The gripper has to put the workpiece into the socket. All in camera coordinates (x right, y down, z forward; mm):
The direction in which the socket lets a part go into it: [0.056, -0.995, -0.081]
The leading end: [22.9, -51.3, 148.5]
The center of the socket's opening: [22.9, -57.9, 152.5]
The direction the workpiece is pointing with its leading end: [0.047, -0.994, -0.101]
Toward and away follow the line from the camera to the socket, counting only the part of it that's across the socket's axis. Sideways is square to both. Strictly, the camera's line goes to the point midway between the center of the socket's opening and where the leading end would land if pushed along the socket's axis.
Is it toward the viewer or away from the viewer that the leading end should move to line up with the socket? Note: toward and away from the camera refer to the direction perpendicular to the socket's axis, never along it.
Away
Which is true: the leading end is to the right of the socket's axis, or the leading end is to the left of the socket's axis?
Right
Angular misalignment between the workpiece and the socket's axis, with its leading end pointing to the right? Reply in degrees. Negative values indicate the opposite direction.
0
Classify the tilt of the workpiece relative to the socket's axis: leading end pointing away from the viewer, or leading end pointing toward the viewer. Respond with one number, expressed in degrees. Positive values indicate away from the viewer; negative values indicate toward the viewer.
-1
